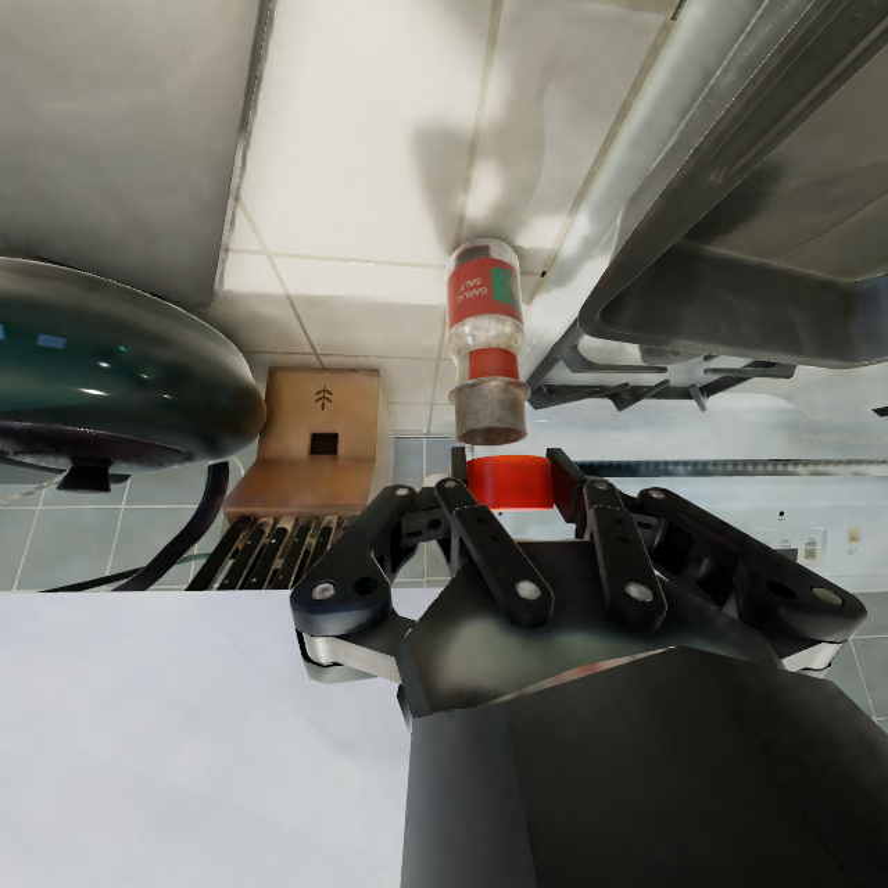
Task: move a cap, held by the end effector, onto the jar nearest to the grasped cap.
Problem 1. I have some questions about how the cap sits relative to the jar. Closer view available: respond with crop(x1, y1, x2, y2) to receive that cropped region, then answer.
crop(390, 390, 570, 570)
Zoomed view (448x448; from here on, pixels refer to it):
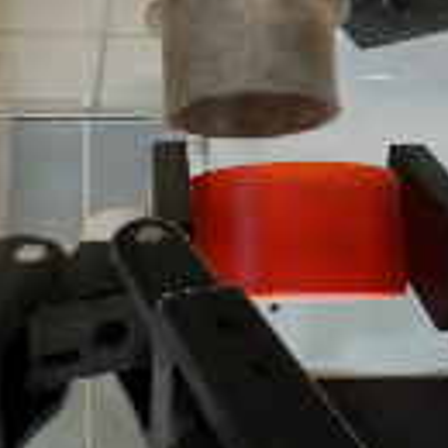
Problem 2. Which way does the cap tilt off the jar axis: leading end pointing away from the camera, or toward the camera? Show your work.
If it were straight, the cap would be seen about 78° from end-on
It's seen about 80° from end-on
Its tail end leans 80 - 78 = 2° away from the camera, so its leading end points toward the camera
=> Toward
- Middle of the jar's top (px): (251,117)
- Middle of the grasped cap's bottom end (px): (288,181)
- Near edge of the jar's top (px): (247,90)
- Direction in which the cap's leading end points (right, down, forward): [-0.01, -0.97, 0.24]
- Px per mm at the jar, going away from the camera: 1.3
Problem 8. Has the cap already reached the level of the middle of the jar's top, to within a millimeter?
No
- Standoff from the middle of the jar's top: 15.0 mm
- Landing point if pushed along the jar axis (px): (283,111)
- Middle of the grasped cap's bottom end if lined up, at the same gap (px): (255,186)
